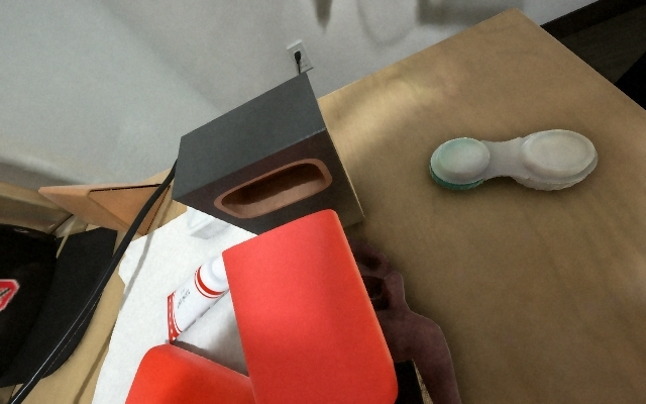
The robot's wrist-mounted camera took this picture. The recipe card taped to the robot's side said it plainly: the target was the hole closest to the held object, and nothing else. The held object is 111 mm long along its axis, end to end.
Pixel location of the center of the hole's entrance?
[275, 192]
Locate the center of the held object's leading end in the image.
[280, 232]
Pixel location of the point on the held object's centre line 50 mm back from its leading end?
[330, 394]
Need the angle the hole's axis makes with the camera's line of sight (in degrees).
56°
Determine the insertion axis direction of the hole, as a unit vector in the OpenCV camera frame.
[-0.23, -0.84, 0.48]
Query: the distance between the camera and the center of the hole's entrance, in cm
8.5 cm
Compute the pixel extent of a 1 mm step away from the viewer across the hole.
1.3
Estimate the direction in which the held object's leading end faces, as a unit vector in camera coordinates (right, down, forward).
[-0.34, -0.91, 0.24]
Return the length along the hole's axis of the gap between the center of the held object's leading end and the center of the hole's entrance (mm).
19.9 mm
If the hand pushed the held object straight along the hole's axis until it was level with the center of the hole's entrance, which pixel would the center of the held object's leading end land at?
[274, 186]
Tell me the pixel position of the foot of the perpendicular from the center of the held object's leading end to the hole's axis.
[281, 237]
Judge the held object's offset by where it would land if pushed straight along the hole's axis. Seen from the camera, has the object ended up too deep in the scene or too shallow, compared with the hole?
Too shallow
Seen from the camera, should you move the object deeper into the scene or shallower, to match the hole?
Deeper
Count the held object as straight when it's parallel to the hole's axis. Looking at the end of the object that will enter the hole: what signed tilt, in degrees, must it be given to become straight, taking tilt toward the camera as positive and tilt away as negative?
-13°
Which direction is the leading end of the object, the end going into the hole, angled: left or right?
left
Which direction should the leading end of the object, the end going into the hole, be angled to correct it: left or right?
right
